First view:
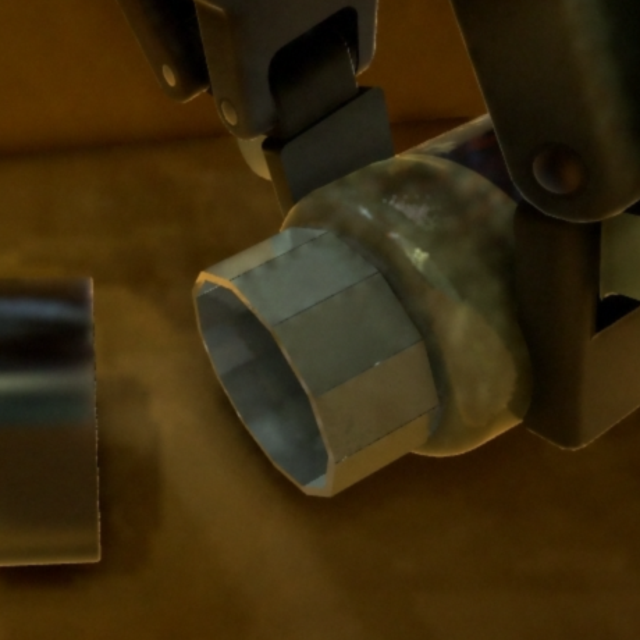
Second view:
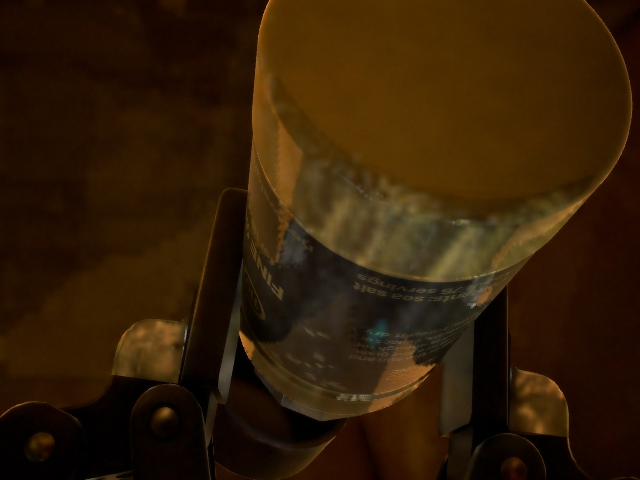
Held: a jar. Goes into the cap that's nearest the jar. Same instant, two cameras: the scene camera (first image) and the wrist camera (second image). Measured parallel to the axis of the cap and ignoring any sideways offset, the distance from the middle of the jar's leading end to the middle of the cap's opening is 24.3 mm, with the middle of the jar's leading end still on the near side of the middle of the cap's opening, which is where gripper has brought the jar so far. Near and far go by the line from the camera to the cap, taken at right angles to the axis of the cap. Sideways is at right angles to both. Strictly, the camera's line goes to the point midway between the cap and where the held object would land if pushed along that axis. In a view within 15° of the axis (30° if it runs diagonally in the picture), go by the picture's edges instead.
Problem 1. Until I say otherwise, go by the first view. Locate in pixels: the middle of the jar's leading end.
[254, 384]

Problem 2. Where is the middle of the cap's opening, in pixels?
[96, 413]

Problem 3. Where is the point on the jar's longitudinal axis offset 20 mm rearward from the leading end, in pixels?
[362, 327]

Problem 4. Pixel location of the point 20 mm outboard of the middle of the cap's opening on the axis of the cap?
[221, 409]

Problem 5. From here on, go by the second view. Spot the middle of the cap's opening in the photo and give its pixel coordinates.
[282, 373]

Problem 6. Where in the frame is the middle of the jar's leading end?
[327, 342]

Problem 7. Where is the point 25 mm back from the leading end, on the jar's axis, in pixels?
[344, 303]

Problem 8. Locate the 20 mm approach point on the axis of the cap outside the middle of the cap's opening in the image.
[314, 332]

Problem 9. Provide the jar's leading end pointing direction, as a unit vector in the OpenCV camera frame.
[-0.13, 0.47, 0.87]

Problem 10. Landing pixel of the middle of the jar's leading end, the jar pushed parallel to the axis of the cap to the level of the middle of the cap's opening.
[286, 393]

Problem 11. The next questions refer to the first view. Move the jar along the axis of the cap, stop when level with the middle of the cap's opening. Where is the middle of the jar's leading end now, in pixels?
[95, 389]

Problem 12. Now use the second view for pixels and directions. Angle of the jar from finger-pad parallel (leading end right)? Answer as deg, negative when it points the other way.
-2

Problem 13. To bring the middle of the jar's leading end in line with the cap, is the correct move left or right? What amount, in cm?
0.42 cm left

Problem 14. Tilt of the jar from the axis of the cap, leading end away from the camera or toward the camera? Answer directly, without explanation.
Away

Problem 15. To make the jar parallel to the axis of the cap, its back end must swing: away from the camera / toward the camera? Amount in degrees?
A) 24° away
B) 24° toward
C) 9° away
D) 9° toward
A

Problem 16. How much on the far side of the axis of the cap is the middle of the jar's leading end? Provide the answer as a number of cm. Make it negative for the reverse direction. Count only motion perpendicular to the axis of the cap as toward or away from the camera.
-0.44

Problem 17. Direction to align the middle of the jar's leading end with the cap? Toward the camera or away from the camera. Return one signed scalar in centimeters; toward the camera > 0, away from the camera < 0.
-0.44

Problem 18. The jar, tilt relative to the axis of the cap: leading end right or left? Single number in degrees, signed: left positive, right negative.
-6

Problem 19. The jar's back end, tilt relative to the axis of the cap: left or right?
Left

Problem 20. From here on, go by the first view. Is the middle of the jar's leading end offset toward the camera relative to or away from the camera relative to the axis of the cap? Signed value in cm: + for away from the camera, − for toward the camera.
-0.48
